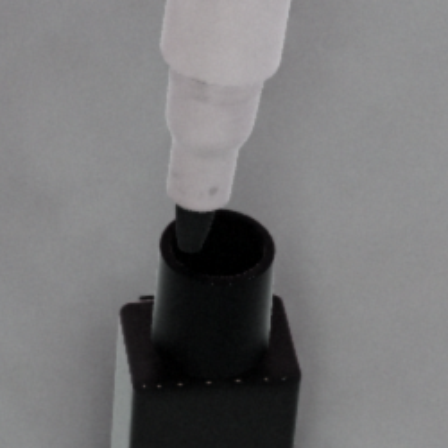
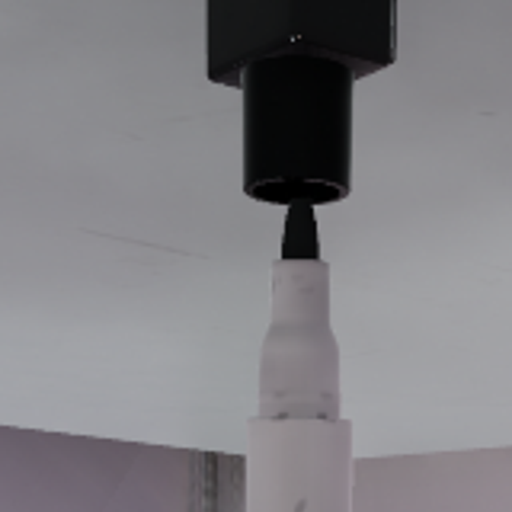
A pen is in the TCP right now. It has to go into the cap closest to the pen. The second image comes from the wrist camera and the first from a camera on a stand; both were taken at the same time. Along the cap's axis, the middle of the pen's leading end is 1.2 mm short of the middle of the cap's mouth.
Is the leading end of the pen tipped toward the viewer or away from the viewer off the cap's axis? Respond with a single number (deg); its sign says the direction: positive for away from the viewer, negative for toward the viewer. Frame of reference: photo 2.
-6

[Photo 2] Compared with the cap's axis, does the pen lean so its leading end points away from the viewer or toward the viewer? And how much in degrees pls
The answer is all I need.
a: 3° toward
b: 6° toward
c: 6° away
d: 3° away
b

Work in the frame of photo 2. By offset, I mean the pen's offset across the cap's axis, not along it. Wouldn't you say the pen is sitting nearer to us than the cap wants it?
Yes

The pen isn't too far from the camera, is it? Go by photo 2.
No, it isn't.
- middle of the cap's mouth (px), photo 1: (217, 245)
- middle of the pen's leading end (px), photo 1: (189, 248)
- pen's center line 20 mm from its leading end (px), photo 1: (223, 33)
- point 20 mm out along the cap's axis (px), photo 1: (233, 41)
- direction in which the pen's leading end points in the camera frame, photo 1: [-0.14, 0.87, 0.48]
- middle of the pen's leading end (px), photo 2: (300, 197)
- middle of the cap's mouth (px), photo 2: (296, 192)
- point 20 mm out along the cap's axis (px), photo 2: (295, 430)
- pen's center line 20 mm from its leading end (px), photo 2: (299, 441)
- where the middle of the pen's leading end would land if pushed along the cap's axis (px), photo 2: (300, 183)
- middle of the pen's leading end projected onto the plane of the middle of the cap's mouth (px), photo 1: (188, 259)
